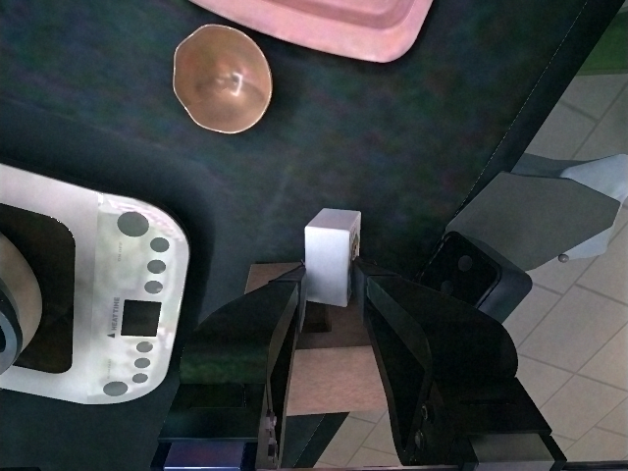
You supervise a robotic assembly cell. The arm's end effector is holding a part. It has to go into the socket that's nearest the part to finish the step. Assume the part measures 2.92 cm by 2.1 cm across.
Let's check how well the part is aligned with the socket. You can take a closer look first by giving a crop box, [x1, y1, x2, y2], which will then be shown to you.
[220, 210, 420, 410]
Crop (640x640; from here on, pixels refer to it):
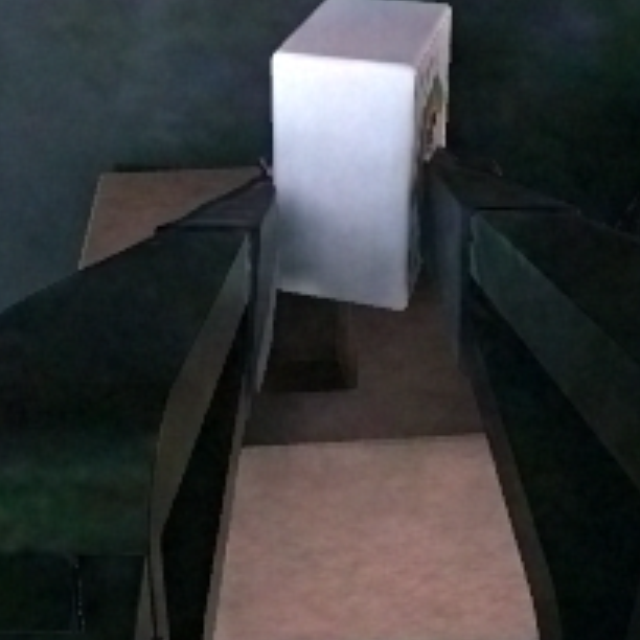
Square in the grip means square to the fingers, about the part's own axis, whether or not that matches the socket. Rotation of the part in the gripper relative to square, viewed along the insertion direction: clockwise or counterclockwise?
Clockwise
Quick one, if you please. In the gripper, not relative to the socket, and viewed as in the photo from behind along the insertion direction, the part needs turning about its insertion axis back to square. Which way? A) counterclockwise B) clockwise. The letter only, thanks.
A
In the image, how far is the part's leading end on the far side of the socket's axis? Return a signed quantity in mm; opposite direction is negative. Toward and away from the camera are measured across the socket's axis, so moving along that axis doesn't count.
+2.9
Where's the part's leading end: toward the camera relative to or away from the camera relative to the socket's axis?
away
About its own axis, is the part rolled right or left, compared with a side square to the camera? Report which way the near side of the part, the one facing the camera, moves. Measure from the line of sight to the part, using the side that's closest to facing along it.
left
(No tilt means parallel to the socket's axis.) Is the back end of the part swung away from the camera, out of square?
Yes
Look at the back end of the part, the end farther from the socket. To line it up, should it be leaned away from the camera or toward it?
Toward it
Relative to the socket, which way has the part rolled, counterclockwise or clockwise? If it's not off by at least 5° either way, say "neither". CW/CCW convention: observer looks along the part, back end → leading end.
clockwise
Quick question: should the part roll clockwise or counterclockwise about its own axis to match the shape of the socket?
counterclockwise
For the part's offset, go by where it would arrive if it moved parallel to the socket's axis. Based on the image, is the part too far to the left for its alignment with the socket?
No
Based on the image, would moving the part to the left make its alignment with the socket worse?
No
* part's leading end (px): (362, 251)
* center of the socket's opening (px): (284, 327)
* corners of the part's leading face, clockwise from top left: (328, 199), (441, 216), (405, 314), (272, 292)
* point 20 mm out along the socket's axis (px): (281, 218)
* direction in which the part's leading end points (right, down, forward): [0.00, 0.93, 0.37]
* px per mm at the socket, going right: 6.4
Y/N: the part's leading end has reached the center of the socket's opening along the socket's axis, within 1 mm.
no
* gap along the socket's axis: 12.1 mm
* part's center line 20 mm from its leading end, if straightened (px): (364, 136)
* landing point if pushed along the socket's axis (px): (362, 315)
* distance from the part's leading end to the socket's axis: 12.6 mm
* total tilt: 3°
